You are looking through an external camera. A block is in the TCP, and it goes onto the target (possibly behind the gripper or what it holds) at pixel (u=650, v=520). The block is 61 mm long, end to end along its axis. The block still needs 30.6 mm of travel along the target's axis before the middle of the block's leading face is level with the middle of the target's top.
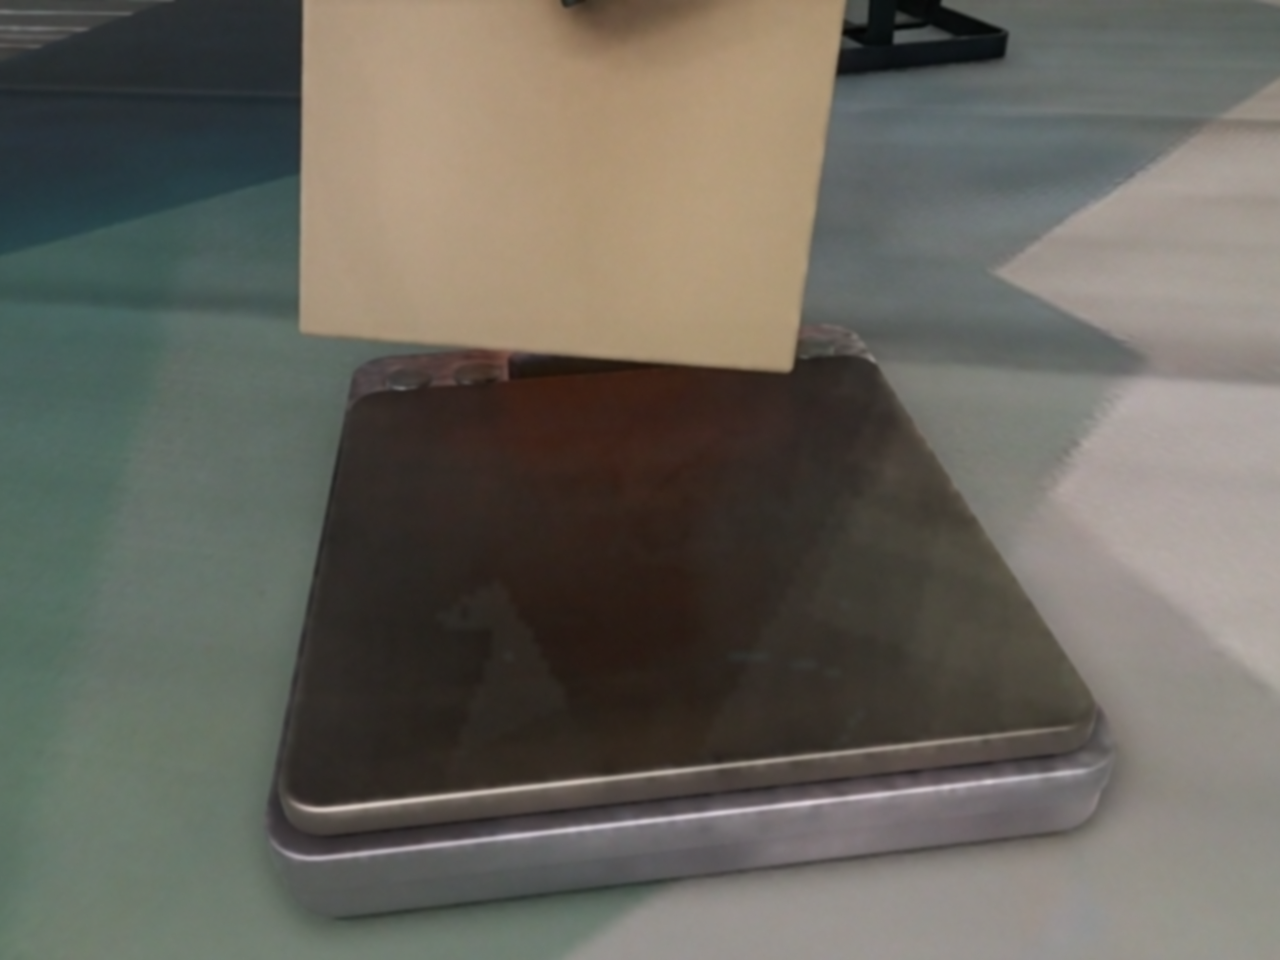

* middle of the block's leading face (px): (548, 314)
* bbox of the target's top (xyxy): [264, 347, 1118, 821]
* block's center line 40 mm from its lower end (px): (570, 21)
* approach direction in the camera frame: [0.03, 0.83, 0.55]
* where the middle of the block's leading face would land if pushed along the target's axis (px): (562, 487)
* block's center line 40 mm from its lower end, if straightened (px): (525, 25)
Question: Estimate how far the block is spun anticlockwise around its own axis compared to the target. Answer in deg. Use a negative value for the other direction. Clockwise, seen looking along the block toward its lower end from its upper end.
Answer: -2
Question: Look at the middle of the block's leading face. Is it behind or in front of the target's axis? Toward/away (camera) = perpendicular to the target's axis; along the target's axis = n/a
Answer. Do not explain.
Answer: behind
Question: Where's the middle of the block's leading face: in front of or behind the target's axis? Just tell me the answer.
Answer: behind
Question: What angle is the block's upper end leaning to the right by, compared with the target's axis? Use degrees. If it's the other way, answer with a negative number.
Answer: 8
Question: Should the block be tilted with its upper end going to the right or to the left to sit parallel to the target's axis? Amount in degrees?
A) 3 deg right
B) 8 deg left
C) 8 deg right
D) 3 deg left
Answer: B
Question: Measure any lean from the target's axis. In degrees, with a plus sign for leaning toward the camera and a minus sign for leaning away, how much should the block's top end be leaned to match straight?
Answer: +16°
